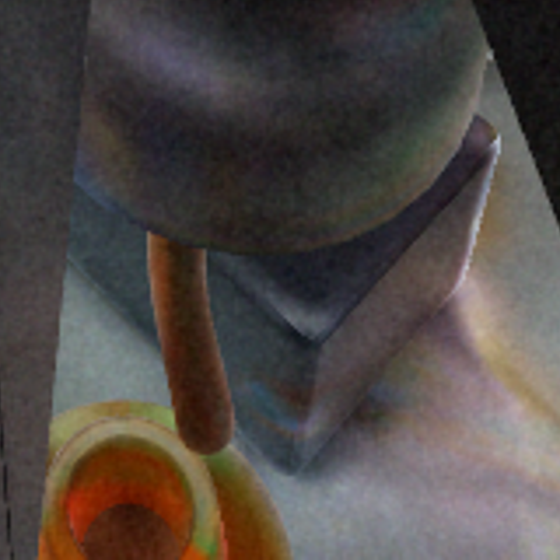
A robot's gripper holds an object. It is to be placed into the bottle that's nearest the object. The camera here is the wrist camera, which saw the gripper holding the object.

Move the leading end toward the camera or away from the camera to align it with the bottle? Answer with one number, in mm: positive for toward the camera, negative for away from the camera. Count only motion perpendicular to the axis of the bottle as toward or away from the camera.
+3.7

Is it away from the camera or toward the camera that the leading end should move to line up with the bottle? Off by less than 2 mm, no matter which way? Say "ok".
Toward

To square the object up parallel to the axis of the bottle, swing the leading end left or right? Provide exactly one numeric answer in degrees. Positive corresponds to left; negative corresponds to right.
0

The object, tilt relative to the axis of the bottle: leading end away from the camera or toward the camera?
Away

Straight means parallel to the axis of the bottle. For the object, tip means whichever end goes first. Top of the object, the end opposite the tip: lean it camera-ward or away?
Away
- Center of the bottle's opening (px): (130, 505)
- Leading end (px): (204, 424)
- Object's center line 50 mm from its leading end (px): (212, 224)
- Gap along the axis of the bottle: 13.3 mm
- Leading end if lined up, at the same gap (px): (129, 454)
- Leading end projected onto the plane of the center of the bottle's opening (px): (202, 476)
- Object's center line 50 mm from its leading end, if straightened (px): (216, 183)
